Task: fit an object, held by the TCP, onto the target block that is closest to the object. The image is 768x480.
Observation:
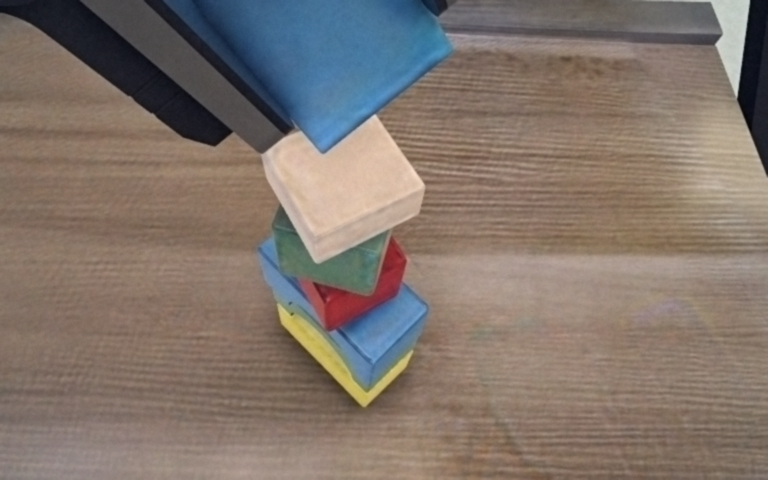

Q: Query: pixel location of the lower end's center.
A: [345, 49]

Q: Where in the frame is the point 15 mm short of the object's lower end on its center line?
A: [314, 4]

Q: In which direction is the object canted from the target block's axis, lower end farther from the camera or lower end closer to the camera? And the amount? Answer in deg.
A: farther, 18°

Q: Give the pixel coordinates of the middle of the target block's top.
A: [343, 165]

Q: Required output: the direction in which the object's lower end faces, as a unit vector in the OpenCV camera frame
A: [0.26, 0.16, 0.95]

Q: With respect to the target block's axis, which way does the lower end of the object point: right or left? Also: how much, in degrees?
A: right, 20°

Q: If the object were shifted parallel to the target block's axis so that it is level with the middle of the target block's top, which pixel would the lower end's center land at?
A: [342, 164]

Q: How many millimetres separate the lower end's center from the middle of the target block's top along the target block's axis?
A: 36.2 mm

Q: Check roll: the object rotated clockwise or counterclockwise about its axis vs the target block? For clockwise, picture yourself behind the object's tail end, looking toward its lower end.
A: counterclockwise

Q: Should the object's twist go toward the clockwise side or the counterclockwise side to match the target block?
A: clockwise
